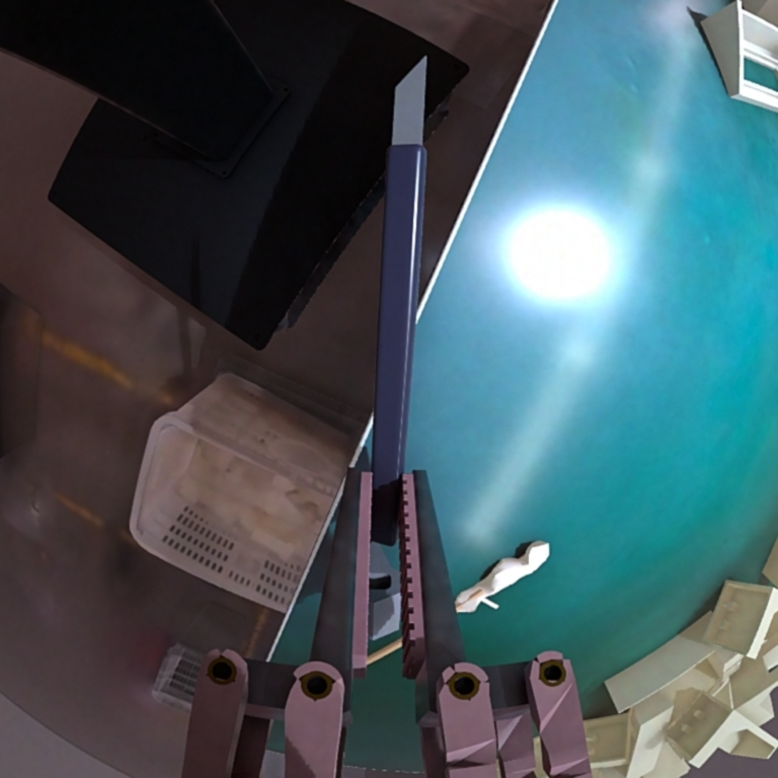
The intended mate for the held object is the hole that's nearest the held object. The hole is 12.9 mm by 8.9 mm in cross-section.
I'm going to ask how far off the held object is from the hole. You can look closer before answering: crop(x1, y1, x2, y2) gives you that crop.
crop(290, 410, 470, 590)
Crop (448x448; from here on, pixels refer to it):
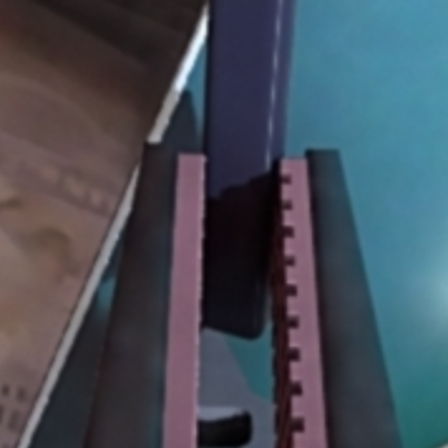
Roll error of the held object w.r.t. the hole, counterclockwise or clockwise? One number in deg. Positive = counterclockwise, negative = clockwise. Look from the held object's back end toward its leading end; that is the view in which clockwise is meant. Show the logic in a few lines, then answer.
Across its leading end, its midline runs from [199, 317] to [265, 336]
Matched to the hole, that would run from [196, 326] to [267, 328]
So it's rolled about 21° clockwise
So: -21
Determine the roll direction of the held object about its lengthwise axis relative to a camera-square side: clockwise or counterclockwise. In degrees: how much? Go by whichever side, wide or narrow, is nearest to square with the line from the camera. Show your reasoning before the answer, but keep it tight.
Across its leading end, its midline runs from [199, 317] to [265, 336]
Square to the camera, that would run from [196, 325] to [267, 329]
So it's rolled about 19° clockwise
So: clockwise, 19 degrees
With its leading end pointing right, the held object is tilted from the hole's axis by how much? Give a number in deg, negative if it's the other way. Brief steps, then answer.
Leading end at [231, 327]
30 mm back along its center line: [243, 142]
If it were straight, that would be at [238, 138]
The difference has a component of 5.0 px right
At about 8.13 px/mm, that's 5.0 / 8.13 = 0.6 mm
Its back end leans asin(0.6 / 30) = 1° that way, so its leading end points left
So: -1
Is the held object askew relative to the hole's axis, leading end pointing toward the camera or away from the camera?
away
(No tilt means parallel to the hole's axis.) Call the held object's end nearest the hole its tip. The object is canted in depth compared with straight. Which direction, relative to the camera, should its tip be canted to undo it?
Toward the camera
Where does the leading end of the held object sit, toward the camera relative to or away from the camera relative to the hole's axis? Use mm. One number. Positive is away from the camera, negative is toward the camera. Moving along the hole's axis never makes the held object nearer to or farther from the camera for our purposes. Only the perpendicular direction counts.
-0.1
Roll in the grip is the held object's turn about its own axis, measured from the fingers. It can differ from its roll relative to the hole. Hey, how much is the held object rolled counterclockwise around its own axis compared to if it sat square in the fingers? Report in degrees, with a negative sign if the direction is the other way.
-22
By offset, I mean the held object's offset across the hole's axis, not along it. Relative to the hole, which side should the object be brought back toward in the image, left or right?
Left
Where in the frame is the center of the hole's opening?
[209, 426]
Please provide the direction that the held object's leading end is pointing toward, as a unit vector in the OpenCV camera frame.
[-0.06, 0.95, 0.32]
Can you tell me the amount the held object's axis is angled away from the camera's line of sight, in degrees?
49 degrees
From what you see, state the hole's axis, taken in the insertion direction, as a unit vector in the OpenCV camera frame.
[-0.03, 0.96, 0.29]
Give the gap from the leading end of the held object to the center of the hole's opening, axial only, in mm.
20.1 mm
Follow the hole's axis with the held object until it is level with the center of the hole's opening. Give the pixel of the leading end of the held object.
[228, 427]
